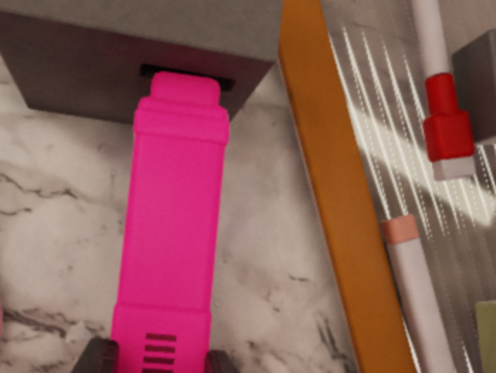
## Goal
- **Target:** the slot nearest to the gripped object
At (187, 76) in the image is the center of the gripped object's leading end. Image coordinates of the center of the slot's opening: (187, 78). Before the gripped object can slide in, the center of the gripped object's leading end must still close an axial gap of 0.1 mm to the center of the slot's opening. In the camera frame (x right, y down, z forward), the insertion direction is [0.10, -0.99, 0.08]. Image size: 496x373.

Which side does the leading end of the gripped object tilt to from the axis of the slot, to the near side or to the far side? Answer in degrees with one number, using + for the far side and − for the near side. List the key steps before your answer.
If it were straight, the gripped object would be seen about 70° from end-on
It's seen about 69° from end-on
Its tail end leans 70 - 69 = 1° to the near side, so its leading end points to the far side
So: 1
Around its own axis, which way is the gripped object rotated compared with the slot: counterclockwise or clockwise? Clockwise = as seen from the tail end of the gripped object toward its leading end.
Counterclockwise
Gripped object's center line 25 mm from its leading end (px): (178, 162)
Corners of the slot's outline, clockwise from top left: (140, 62), (237, 80), (229, 92), (138, 76)
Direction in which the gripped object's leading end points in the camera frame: [0.09, -0.99, 0.10]
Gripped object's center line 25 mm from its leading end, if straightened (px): (177, 162)
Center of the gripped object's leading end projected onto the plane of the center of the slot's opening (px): (187, 76)
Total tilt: 1 degree
